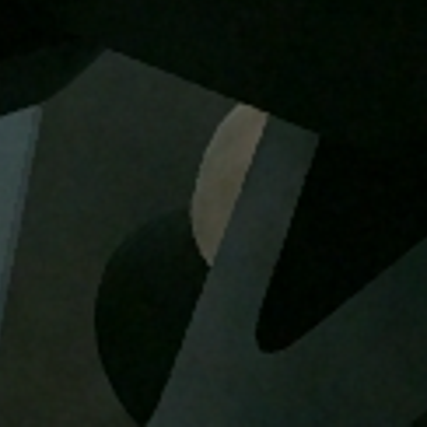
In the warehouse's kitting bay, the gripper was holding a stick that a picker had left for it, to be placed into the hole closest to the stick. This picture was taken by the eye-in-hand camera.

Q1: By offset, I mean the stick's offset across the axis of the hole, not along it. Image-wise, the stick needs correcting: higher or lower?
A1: Lower

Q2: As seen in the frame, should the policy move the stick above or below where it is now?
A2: Below

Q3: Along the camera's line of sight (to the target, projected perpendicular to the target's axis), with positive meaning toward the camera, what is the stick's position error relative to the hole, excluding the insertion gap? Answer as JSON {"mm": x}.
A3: {"mm": -3.3}

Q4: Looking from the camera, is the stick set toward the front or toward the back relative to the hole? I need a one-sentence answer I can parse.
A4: It is set toward the back.

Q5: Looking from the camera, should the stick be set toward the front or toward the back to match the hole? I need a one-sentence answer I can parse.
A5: It should be set toward the front.
